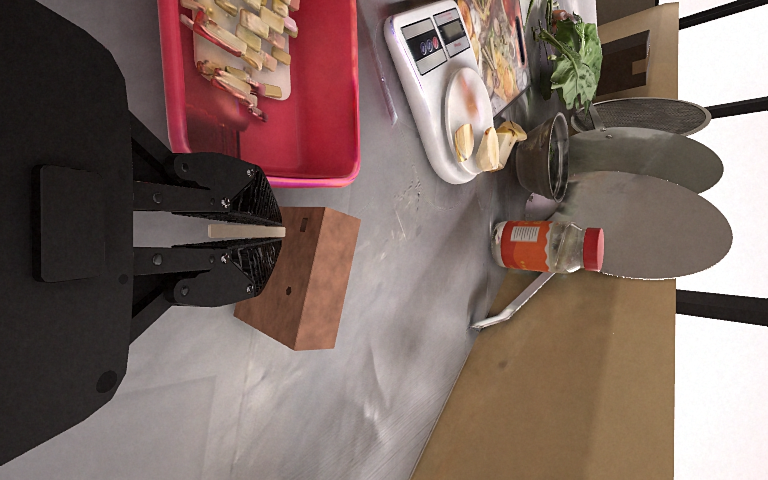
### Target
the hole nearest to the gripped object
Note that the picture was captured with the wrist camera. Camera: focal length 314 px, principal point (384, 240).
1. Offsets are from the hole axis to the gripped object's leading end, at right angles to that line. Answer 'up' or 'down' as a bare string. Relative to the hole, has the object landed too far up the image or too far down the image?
down
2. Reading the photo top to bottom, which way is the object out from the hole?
Toward the bottom
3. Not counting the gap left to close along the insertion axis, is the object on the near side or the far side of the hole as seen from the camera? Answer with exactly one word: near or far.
far
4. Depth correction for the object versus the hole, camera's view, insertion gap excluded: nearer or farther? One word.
nearer
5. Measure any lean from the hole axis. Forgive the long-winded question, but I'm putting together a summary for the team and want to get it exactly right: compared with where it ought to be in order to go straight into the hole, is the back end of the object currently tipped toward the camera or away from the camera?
Toward
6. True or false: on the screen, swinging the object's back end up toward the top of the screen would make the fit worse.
False
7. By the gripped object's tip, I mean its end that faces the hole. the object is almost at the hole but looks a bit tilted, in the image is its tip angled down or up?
its tip is angled up.
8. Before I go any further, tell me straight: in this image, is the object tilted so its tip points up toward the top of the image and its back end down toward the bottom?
Yes
